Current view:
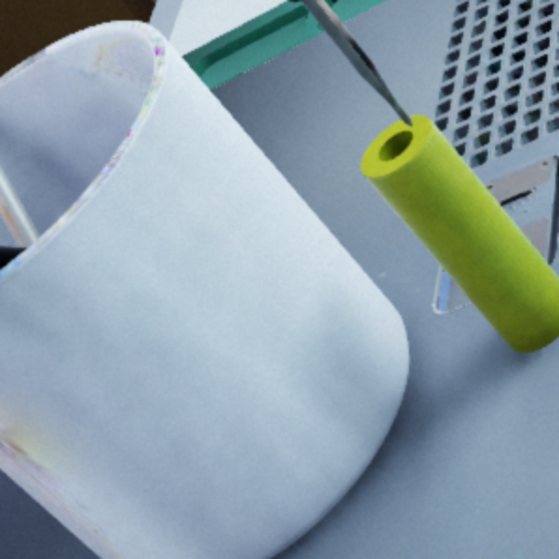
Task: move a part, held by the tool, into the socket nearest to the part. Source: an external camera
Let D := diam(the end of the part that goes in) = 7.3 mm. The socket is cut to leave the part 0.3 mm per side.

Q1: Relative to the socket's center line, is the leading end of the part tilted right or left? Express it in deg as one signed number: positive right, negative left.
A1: -1
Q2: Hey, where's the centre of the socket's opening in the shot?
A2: (395, 145)
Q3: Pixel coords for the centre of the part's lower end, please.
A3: (411, 126)
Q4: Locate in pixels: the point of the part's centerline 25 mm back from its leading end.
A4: (335, 28)
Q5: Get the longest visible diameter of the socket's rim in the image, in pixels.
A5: 42 px
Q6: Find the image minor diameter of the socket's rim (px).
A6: 19 px
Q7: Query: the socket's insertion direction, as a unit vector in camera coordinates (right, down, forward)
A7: [0.58, 0.67, 0.47]
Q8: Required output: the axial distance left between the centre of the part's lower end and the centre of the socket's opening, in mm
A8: 1.5 mm
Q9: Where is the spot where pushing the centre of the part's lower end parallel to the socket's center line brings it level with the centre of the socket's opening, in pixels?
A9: (416, 131)
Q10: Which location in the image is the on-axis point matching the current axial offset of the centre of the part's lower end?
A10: (391, 140)
